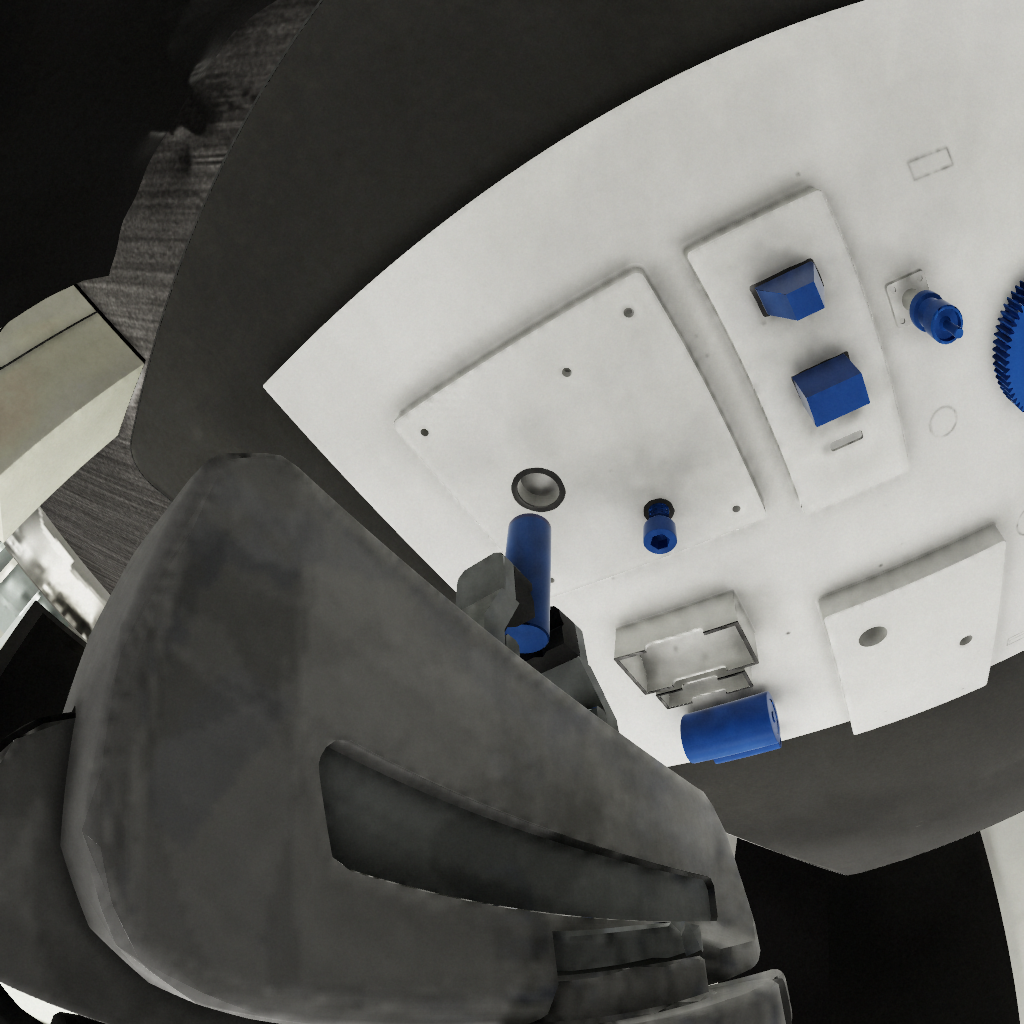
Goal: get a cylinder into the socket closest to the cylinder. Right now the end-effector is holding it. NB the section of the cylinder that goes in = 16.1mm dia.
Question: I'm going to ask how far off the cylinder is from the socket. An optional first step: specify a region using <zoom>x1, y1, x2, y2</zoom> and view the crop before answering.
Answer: <zoom>420, 430, 680, 690</zoom>
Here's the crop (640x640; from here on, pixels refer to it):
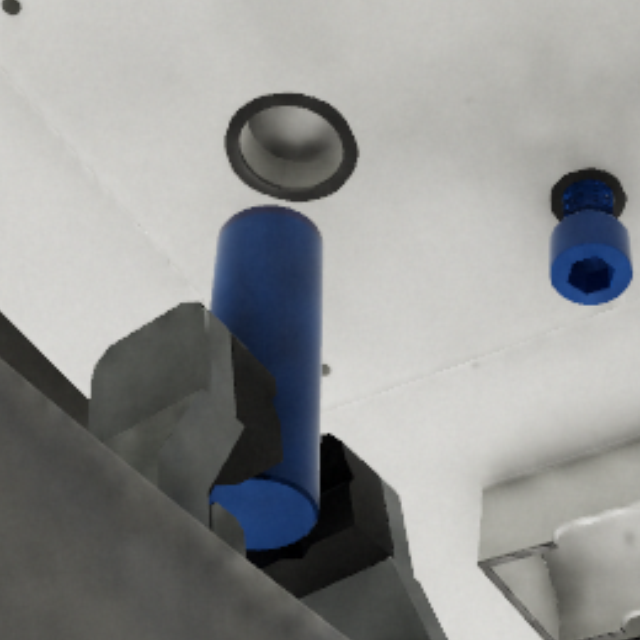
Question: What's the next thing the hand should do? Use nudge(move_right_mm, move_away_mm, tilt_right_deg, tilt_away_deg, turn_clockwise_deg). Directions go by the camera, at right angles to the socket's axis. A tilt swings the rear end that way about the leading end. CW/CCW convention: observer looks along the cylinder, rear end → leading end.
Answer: nudge(-0.3, -1.8, -7, 0, 0)
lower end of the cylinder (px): (270,243)
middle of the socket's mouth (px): (290,149)
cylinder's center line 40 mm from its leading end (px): (260,452)
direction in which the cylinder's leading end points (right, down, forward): [0.06, -0.64, 0.77]
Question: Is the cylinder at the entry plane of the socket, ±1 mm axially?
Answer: no
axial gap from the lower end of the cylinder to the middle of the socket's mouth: 0.0215 m
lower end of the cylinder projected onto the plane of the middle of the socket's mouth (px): (290,158)
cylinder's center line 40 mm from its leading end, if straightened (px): (221,445)
